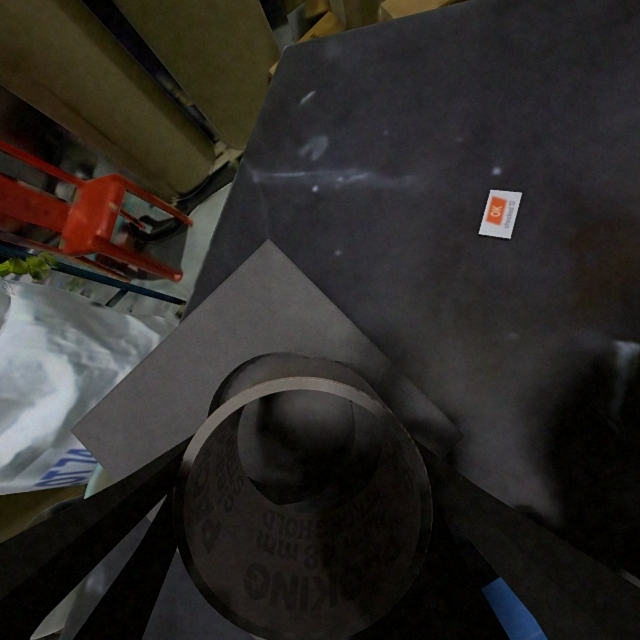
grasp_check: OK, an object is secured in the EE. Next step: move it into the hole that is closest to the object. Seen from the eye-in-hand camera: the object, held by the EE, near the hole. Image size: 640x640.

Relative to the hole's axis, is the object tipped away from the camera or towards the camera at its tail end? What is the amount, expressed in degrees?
away, 1 degree
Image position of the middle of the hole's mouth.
x=280, y=427
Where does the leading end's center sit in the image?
x=309, y=438
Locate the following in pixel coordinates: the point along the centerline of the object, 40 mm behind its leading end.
x=303, y=491
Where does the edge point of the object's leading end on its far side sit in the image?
x=287, y=517
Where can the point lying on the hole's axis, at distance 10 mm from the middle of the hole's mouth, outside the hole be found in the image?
x=277, y=434
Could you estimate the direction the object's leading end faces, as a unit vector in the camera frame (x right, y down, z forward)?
[0.01, 0.04, 1.00]
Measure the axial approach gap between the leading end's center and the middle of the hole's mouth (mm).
10 mm
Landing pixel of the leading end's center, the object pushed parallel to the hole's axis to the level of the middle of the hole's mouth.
x=310, y=430
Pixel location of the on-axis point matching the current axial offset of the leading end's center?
x=277, y=434
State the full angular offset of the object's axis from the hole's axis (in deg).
1 degree
